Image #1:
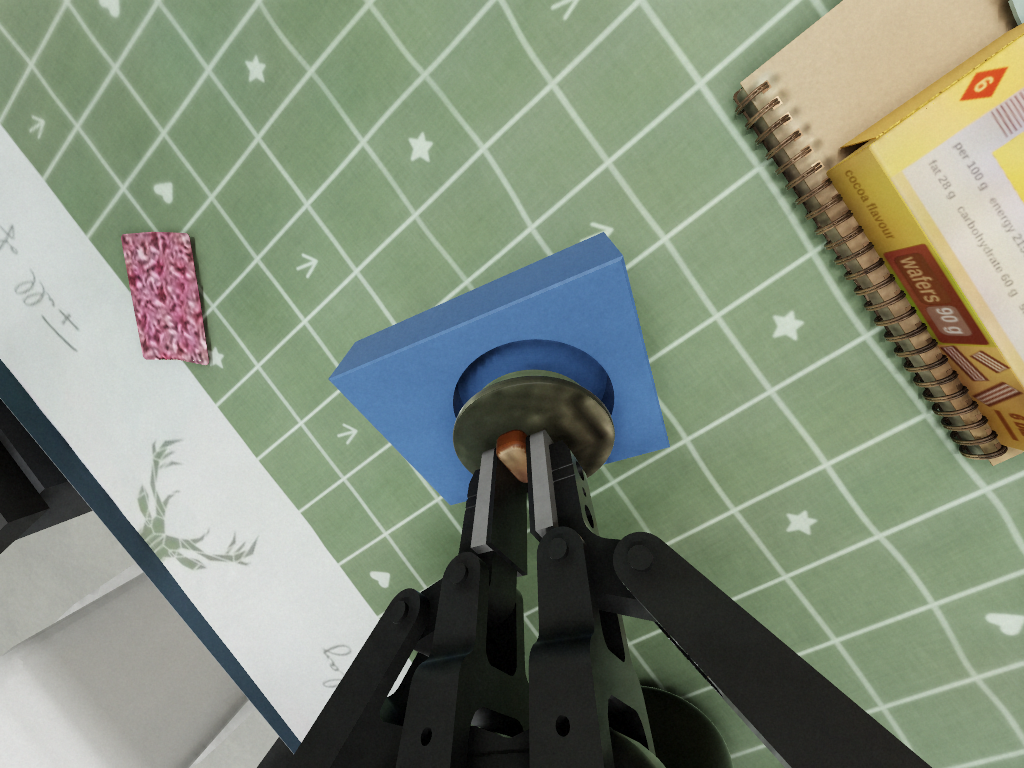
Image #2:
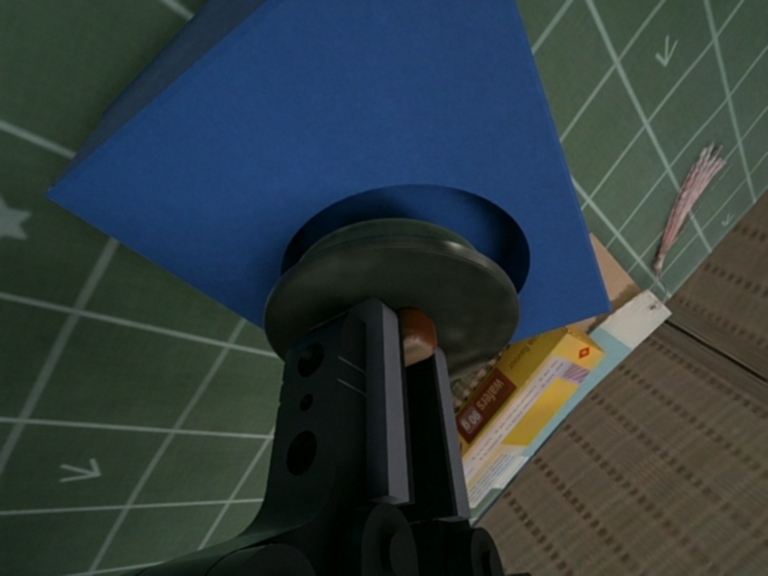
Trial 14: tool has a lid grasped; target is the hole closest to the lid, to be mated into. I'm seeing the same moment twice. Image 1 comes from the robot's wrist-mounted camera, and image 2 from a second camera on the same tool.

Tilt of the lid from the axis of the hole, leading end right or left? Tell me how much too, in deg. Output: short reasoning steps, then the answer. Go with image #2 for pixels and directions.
Leading end at [389, 290]
10 mm back along its center line: [391, 322]
If it were straight, that would be at [391, 322]
The difference has a component of 0.1 px left
At about 4.13 px/mm, that's 0.1 / 4.13 = 0.0 mm
Its rear end leans asin(0.0 / 10) = 0° that way
Answer: 0°
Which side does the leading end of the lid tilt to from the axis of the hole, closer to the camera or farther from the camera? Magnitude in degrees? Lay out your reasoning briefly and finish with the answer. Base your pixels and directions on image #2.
If it were straight, the lid would be seen about 51° from end-on
It's seen about 51° from end-on
Its rear end leans 51 - 51 = 0°
Answer: 0°
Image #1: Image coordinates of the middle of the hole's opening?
[533, 409]
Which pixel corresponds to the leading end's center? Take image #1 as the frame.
[532, 419]
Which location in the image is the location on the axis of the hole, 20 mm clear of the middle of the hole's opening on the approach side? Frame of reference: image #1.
[535, 447]
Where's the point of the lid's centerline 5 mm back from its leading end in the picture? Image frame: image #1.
[532, 428]
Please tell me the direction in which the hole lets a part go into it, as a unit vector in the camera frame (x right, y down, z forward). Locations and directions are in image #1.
[0.01, -0.61, 0.79]
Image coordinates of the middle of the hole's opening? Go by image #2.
[405, 285]
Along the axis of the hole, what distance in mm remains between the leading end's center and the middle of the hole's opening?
1.4 mm
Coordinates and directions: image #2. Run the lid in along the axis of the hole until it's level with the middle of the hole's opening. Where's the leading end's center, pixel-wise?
[389, 286]
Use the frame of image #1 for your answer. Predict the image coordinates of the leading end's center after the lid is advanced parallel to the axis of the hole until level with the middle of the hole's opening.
[531, 416]
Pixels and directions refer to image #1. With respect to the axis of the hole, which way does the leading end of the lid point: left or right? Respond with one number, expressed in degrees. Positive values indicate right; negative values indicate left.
0
